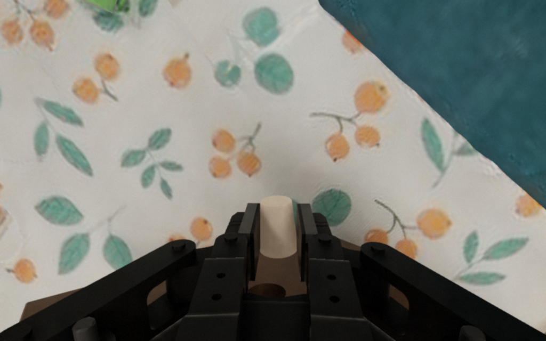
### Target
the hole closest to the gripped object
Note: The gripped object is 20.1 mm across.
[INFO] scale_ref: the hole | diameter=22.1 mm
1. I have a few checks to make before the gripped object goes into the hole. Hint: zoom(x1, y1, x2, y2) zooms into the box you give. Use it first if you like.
zoom(180, 140, 380, 340)
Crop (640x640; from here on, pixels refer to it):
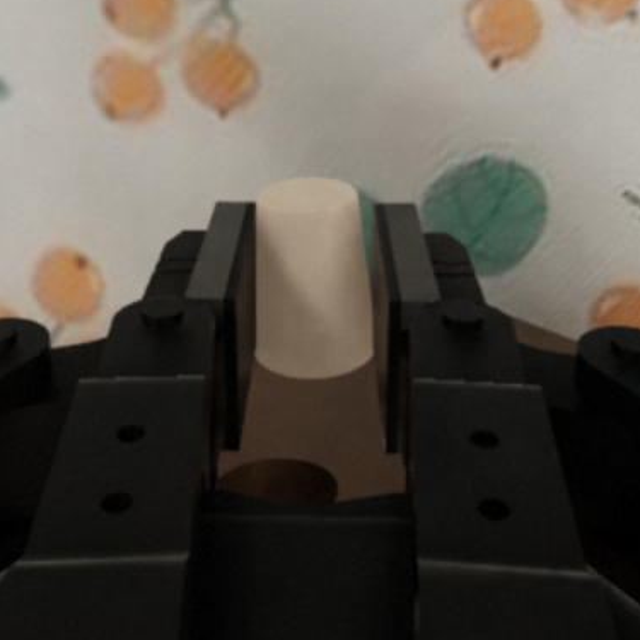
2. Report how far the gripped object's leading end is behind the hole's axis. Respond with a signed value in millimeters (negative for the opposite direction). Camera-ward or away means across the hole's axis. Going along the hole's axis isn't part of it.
-2.9
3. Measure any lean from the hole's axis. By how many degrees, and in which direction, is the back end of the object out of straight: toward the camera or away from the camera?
7.6°, toward the camera
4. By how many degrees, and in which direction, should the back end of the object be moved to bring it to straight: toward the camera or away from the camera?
7.6°, away from the camera
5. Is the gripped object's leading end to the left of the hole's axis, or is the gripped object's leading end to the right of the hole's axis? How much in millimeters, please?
8.3 mm right
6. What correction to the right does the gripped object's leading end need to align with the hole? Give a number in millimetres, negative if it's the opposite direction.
-8.3
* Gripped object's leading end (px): (315, 347)
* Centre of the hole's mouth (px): (273, 491)
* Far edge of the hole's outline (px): (273, 458)
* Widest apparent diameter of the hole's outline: 130 px
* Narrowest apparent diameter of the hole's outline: 69 px
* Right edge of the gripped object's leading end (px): (376, 343)
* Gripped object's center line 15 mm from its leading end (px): (310, 262)
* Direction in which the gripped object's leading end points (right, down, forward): [0.05, 0.97, 0.26]
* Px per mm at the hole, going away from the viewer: 3.1
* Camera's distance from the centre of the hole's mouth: 17.6 cm
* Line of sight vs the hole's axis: 60.6°
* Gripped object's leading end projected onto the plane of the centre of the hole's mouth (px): (323, 497)
